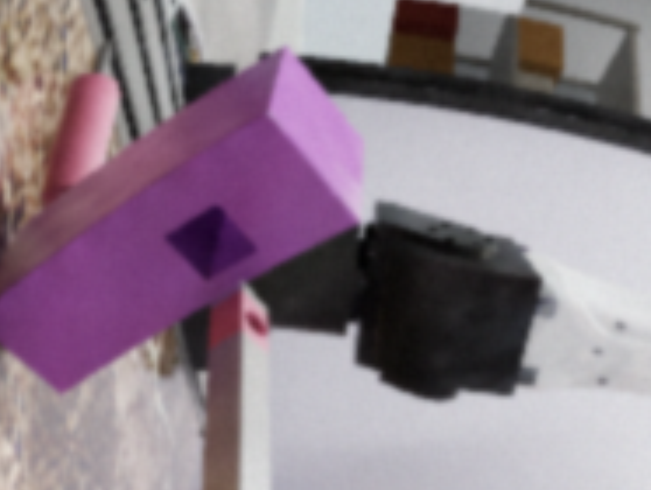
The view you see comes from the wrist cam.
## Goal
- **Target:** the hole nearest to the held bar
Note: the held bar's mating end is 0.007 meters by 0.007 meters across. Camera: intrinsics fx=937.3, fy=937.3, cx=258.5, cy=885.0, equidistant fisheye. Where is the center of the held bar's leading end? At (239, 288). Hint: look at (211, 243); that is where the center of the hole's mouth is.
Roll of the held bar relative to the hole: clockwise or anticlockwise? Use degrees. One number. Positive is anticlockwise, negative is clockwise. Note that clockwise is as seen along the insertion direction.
2

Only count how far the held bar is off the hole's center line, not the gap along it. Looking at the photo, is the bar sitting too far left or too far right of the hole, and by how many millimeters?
Too far right, 6.6 mm

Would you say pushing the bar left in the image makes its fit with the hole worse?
No

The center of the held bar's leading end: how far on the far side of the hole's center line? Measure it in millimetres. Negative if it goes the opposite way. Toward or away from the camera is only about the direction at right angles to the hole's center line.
7.1

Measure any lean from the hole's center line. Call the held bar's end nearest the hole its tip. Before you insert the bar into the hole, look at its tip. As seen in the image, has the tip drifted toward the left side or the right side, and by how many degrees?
The left side, 5 degrees

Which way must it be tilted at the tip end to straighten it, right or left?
right

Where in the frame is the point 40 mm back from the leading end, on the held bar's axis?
(236, 431)

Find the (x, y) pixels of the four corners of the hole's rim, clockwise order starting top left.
(163, 237), (216, 203), (259, 250), (206, 280)

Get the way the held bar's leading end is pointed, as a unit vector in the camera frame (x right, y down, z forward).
[0.00, -0.93, 0.36]

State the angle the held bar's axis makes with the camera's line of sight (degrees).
33°

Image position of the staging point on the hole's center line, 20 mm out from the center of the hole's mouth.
(194, 303)

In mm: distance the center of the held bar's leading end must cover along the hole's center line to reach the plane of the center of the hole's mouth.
2.2 mm

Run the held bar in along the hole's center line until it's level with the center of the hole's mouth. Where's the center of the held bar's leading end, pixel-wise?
(240, 282)
